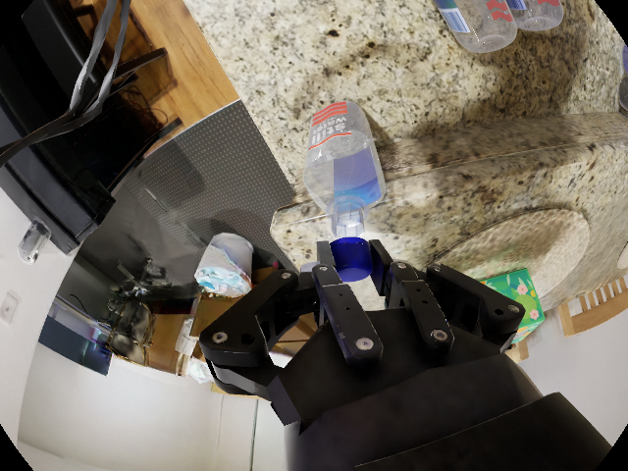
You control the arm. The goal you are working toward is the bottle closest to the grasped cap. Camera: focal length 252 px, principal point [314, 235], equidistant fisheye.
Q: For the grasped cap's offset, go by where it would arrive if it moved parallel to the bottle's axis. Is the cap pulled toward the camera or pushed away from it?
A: pushed
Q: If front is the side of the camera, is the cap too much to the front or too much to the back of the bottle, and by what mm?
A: Too much to the back, 3 mm.
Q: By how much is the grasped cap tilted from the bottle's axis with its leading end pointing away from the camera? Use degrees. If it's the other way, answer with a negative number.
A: -9
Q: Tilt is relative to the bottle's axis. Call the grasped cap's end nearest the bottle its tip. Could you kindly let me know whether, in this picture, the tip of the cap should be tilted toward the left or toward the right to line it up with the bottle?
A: The tip should be tilted toward the right.
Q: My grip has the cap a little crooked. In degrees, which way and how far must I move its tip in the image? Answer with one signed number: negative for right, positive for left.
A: -4°
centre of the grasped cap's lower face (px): [348, 247]
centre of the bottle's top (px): [348, 230]
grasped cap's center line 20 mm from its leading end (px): [351, 275]
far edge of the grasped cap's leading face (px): [348, 257]
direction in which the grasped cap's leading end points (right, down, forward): [-0.03, -0.85, 0.52]
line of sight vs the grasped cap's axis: 62°
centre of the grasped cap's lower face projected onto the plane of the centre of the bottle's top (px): [347, 233]
